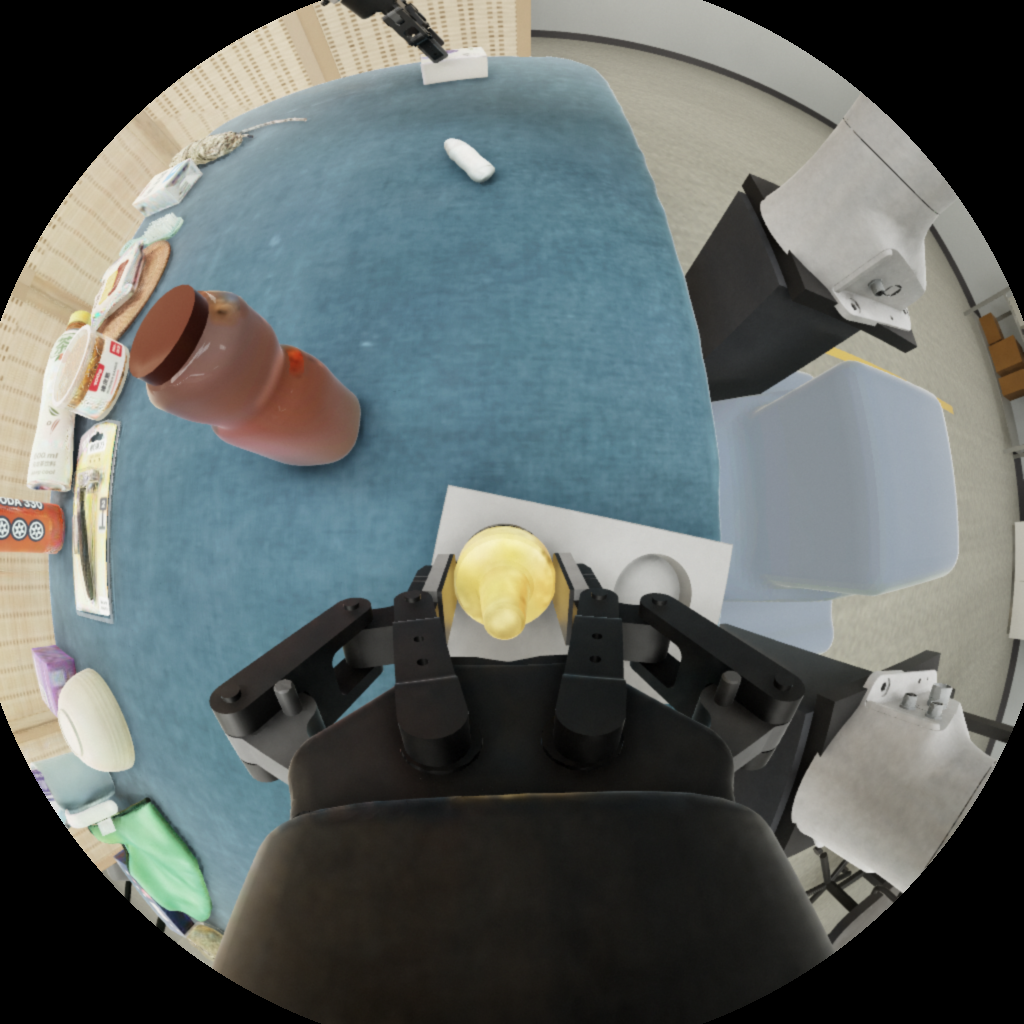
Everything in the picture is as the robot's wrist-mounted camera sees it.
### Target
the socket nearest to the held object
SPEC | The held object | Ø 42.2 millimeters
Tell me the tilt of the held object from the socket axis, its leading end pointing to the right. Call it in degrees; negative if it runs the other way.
-1
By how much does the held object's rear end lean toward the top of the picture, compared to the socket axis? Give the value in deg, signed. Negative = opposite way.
-15
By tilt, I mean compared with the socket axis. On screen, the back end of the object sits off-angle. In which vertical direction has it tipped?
Down
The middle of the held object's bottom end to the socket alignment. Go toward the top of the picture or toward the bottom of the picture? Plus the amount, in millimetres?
0 mm
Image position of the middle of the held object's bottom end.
[504, 572]
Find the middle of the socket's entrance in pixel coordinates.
[503, 570]
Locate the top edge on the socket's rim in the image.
[503, 523]
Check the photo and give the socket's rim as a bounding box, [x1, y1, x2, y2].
[458, 523, 550, 615]
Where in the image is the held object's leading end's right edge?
[552, 571]
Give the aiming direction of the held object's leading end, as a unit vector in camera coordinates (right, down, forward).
[-0.02, -0.18, 0.98]
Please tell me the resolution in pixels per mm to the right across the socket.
2.2
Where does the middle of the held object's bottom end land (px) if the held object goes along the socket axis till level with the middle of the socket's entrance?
[504, 570]
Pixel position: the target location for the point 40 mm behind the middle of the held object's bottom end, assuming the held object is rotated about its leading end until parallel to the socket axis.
[503, 581]
